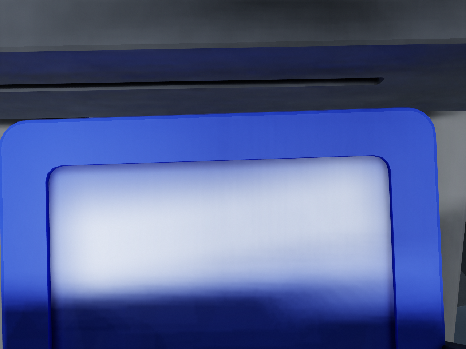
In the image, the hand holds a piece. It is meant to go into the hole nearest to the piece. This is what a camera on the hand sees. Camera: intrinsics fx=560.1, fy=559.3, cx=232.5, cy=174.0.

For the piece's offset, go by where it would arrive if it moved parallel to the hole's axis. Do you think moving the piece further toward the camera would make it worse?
Yes
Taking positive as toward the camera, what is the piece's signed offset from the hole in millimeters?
+7 mm
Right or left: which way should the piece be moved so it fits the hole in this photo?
left
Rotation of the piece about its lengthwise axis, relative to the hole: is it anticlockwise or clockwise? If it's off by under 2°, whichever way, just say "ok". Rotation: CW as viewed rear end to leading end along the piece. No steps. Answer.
ok
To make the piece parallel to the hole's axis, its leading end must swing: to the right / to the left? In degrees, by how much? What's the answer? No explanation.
0.9° right
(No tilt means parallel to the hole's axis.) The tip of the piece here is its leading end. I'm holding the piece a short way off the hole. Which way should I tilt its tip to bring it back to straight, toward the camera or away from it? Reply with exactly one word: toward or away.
away
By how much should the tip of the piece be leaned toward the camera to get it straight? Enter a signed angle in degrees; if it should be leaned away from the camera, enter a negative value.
-1.8°
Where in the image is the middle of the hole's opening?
[179, 85]
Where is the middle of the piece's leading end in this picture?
[216, 114]
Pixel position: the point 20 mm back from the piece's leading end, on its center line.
[219, 239]
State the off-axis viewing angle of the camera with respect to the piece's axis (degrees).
81.7
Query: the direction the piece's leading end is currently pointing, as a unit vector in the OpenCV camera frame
[-0.03, -1.00, 0.04]
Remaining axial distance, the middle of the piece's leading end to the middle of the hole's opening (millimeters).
6 mm
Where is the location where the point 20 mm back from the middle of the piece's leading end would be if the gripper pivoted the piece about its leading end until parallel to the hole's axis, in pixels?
[218, 239]
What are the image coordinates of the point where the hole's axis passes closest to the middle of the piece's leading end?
[179, 121]
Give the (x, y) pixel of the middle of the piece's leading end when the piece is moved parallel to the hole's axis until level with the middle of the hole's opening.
[215, 75]
